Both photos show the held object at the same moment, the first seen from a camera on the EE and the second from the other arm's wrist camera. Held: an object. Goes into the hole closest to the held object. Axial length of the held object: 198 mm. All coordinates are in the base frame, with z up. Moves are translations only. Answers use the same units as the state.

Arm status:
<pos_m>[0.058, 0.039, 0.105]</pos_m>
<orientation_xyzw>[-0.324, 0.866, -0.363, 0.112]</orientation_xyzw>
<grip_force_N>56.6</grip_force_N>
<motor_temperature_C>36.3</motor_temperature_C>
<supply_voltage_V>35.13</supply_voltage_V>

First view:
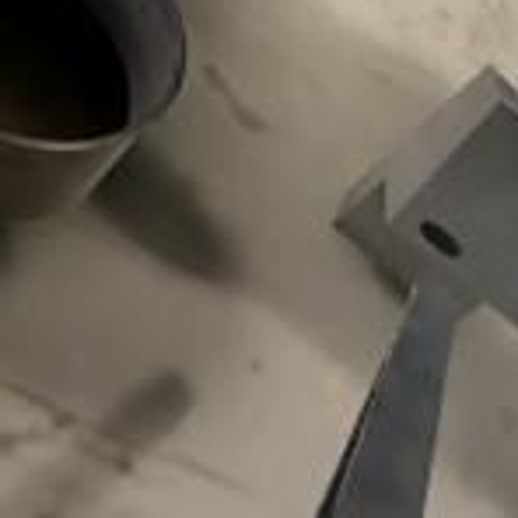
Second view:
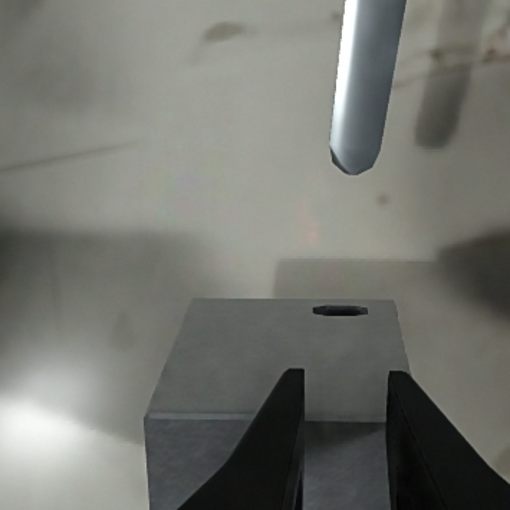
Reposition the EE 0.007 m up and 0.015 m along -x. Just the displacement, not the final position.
[-0.015, 0.000, 0.007]
